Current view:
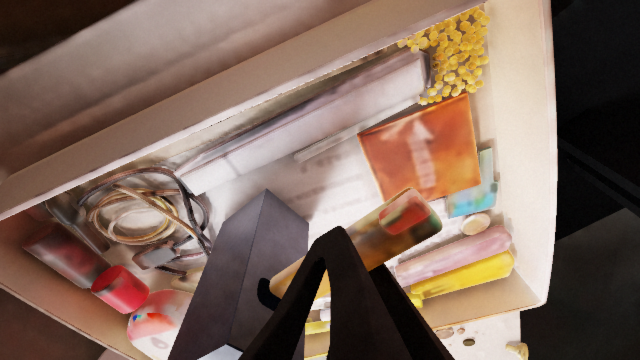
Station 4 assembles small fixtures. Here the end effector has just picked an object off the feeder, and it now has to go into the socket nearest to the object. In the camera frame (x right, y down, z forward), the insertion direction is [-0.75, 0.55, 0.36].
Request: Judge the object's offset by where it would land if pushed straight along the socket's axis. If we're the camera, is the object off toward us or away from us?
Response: toward us
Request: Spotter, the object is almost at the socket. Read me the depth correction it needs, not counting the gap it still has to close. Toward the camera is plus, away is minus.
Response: -4.8 mm
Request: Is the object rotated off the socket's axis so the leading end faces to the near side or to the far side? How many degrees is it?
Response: far side, 4°
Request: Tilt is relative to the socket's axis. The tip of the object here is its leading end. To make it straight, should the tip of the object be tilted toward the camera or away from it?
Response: The tip should be tilted 4° toward the camera.
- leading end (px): (283, 295)
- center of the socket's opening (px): (277, 299)
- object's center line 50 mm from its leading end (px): (368, 244)
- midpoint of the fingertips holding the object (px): (347, 247)
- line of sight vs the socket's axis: 50°
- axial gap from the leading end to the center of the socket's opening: 8.2 mm
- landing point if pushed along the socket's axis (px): (271, 302)
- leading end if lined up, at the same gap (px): (289, 292)
